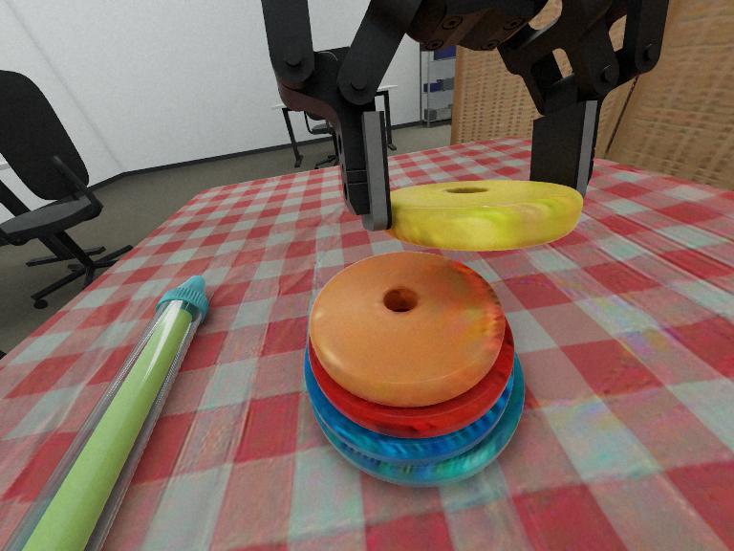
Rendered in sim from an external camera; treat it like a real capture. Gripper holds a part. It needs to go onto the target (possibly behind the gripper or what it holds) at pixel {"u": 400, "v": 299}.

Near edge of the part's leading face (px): (477, 253)
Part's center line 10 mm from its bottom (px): (466, 200)
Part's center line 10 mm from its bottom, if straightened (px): (467, 202)
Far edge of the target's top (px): (408, 249)
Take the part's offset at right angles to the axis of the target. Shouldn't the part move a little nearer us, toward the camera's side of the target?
Yes
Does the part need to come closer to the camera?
Yes.
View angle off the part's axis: 76 deg
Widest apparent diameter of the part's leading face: 189 px
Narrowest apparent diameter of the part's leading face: 47 px
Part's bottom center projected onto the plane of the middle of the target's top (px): (460, 269)
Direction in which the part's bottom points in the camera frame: [0.08, 0.90, 0.42]
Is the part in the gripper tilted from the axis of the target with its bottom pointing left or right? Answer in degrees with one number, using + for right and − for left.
0
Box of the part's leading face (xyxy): [380, 207, 570, 253]
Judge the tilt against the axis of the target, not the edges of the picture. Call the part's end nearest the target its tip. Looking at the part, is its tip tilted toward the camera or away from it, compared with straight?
toward
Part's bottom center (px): (465, 223)
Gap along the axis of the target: 25.5 mm
